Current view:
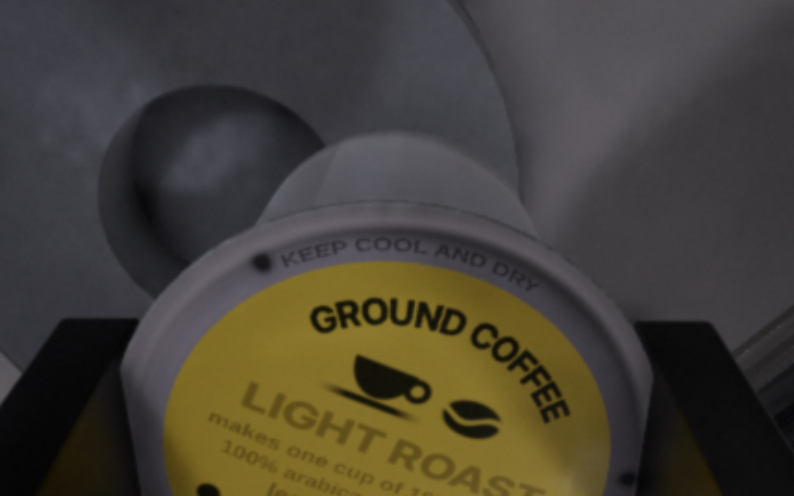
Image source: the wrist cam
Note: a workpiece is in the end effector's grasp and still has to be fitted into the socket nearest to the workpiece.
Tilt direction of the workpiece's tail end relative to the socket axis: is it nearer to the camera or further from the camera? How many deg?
Further, 3 degrees
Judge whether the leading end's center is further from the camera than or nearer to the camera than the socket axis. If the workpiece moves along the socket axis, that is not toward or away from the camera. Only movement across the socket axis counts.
Nearer
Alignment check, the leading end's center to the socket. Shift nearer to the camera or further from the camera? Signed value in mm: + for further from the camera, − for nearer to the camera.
11
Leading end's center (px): (396, 264)
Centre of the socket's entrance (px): (223, 212)
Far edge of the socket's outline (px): (197, 319)
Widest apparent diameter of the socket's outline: 257 px
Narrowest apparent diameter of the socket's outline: 232 px
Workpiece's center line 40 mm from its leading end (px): (387, 435)
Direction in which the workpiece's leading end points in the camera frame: [0.01, -0.51, 0.86]
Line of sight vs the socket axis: 21 degrees
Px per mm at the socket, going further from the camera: 5.8
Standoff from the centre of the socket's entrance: 30 mm
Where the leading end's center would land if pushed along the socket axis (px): (397, 197)
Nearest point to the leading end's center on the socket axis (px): (185, 281)
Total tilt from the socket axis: 3 degrees
